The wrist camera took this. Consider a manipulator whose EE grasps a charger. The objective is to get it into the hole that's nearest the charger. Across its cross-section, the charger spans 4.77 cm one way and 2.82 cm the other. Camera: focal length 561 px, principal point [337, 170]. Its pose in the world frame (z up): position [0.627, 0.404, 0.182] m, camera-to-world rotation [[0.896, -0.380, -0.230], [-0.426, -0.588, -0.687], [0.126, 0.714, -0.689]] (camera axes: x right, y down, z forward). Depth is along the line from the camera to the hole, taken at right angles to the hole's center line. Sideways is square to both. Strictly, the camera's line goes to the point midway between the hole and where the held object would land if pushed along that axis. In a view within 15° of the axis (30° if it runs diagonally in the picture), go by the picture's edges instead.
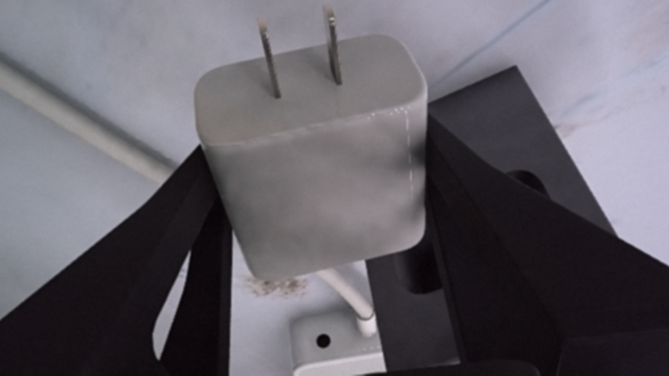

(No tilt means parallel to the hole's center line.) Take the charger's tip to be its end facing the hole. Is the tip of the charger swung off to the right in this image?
No.
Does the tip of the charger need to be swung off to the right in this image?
Yes.
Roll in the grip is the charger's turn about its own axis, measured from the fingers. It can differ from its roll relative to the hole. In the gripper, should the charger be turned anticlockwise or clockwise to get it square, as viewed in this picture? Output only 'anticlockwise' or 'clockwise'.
clockwise
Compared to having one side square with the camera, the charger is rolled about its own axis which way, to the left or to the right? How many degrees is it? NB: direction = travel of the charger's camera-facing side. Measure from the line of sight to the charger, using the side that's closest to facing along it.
right, 5 deg
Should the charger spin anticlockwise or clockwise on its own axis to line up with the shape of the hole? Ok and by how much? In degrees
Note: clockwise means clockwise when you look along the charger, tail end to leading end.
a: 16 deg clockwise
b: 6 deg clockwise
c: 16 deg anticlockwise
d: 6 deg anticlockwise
b
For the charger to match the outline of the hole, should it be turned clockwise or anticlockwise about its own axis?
clockwise
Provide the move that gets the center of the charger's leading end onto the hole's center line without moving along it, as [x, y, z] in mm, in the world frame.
[32.0, 0.0, -6.7]
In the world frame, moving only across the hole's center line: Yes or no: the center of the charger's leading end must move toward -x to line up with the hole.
no
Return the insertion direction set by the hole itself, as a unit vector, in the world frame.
[0.00, -1.00, 0.00]
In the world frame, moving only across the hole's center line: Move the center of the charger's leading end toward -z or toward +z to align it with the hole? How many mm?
-z, 6.7 mm
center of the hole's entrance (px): [469, 230]
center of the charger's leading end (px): [331, 228]
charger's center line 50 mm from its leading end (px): [305, 77]
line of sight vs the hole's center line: 35 deg
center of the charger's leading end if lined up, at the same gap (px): [436, 165]
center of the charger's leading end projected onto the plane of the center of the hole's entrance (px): [377, 283]
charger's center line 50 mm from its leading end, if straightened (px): [227, 104]
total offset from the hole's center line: 32.7 mm
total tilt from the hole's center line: 20 deg
